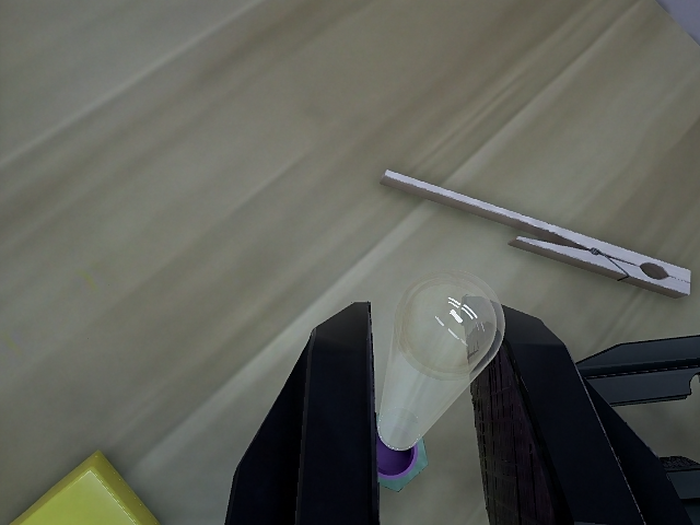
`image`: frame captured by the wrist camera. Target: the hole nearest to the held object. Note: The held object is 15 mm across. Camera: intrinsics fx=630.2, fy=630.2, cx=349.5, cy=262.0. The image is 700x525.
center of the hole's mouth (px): [390, 450]
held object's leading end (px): [399, 427]
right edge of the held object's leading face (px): [421, 427]
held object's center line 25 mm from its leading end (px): [403, 420]
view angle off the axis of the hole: 0°
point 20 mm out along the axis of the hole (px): [390, 450]
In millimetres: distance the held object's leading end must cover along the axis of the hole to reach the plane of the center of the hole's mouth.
Unclear when looking along the axis: probably 0 to 14 mm. A look from the side would help.
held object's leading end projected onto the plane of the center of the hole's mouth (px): [399, 427]
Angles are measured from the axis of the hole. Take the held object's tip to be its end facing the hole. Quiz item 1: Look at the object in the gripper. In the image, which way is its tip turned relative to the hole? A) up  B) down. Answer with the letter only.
B
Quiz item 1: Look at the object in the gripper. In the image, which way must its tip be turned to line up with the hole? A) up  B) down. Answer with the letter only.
A
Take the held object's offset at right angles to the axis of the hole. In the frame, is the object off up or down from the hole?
up
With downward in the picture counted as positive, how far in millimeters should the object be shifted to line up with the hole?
+7 mm
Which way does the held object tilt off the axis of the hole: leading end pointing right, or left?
left
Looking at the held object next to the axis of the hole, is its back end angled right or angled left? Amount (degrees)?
2° right
